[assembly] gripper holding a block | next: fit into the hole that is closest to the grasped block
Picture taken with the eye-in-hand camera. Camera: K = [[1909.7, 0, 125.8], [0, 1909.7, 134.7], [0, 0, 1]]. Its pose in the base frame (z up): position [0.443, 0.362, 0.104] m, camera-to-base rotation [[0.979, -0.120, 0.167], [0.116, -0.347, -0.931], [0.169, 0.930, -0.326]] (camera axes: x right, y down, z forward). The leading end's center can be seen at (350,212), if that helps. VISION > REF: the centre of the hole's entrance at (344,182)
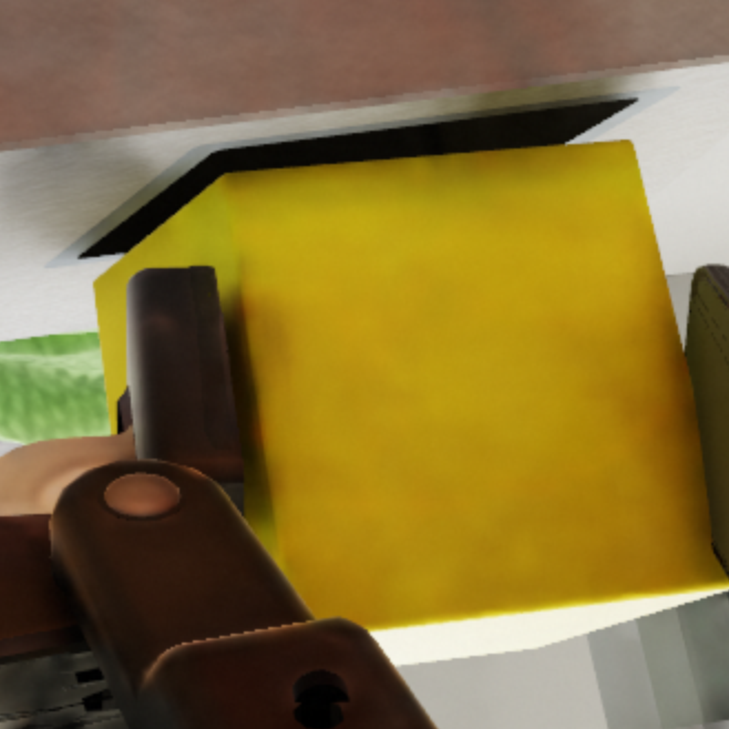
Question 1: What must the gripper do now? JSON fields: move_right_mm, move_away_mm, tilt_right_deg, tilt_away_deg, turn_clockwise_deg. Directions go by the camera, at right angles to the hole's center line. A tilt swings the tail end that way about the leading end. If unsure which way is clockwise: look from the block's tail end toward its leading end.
{"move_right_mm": 0.1, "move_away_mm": -1.6, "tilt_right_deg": 2, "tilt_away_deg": 4, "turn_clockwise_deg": 0}

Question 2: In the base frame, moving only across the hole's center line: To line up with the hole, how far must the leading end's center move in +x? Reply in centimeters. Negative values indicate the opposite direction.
0.0

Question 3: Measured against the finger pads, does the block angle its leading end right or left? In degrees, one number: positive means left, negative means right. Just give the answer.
+7

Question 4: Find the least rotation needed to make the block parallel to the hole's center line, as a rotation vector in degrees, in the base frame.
[3, 2, 0]

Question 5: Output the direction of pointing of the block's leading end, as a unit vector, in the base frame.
[0.04, -0.05, -1.00]
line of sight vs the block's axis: 71°
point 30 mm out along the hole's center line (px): (413,492)
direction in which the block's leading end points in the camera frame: [-0.13, -0.92, 0.38]
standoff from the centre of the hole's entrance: 0.3 cm
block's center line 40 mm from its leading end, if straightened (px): (442,634)
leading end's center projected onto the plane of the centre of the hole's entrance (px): (344,187)
